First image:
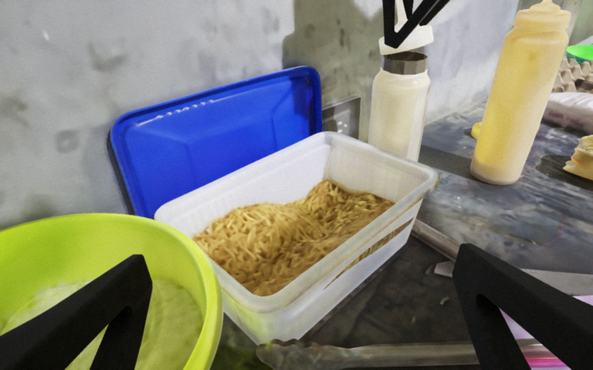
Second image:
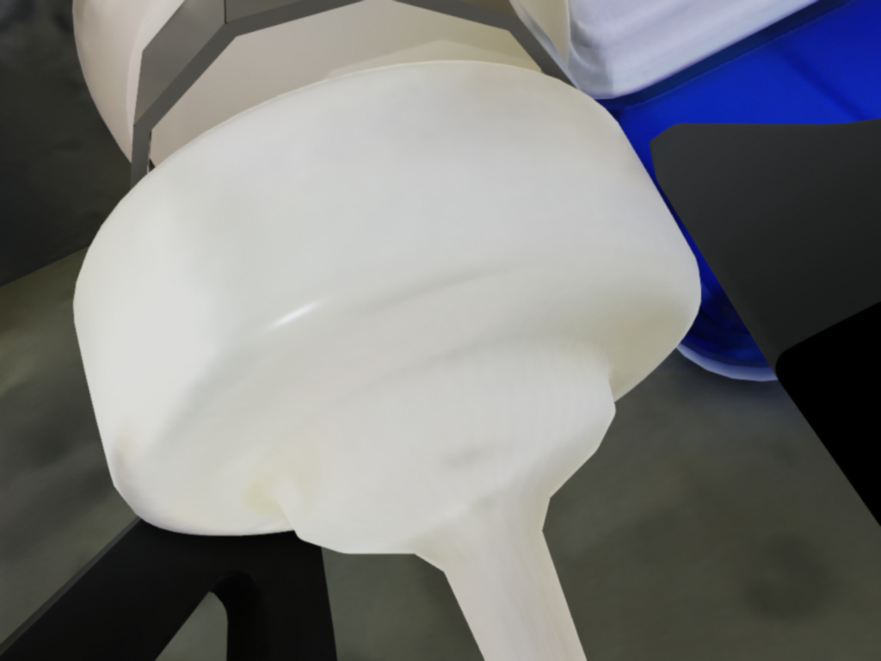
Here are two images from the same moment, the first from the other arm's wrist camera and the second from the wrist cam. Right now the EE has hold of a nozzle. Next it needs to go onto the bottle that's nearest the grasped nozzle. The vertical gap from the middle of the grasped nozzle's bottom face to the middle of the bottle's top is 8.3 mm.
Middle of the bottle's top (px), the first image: (405, 55)
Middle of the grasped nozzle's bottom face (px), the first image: (406, 48)
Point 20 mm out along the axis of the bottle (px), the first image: (407, 37)
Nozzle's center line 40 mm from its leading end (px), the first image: (400, 9)
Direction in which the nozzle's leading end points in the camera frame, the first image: [0.27, 0.89, 0.36]
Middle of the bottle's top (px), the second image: (375, 218)
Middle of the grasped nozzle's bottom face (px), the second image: (381, 272)
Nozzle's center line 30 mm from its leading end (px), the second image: (498, 560)
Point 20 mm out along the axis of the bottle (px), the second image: (408, 360)
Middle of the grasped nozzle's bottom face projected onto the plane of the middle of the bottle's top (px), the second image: (369, 219)
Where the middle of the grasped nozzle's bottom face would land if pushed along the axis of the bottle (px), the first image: (405, 55)

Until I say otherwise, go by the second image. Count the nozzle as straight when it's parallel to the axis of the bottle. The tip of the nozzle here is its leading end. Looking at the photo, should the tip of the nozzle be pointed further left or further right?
It should be pointed further right.

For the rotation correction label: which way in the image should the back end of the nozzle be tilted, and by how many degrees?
Left, 8°

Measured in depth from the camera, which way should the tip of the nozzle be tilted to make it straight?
Away from the camera

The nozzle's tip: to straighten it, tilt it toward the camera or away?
Away, by 15°.

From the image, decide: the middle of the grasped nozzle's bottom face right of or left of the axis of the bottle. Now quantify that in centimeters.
Left, 0.1 cm

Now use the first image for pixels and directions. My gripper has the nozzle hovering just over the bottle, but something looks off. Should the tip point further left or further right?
Further left.

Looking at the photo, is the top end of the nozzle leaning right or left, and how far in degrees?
Left, 16°
